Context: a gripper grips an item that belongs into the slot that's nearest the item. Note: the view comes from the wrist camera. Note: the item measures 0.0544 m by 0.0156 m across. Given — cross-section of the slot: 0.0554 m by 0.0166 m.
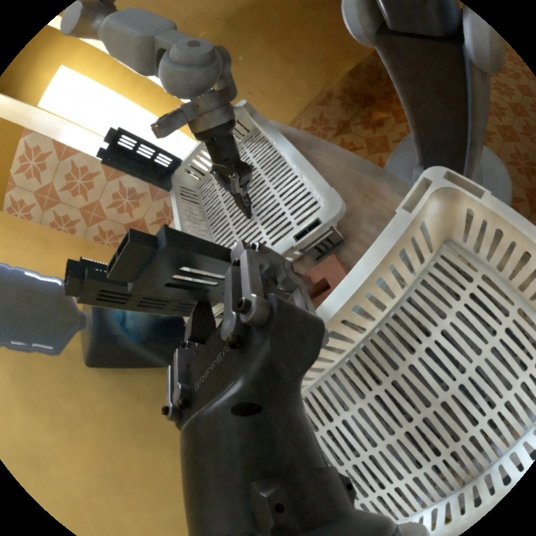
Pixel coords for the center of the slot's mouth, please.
(310, 293)

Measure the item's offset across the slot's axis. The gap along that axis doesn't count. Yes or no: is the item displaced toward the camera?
No

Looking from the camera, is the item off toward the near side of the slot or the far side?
Far side

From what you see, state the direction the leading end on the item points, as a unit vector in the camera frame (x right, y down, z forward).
[0.56, 0.18, 0.81]

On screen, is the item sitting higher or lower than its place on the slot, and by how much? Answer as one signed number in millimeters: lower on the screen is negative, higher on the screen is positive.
-3.5 mm

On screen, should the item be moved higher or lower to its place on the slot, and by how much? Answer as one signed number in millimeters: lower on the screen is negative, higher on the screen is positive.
+3.5 mm

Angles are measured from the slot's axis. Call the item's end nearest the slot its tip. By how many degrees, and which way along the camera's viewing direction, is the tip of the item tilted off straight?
2° away from the camera

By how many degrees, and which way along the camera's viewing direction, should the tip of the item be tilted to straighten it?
2° toward the camera

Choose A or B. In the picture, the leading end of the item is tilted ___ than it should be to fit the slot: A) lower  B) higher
B

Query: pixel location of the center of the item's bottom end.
(301, 293)

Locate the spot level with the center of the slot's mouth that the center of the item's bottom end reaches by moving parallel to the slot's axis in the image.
(302, 294)
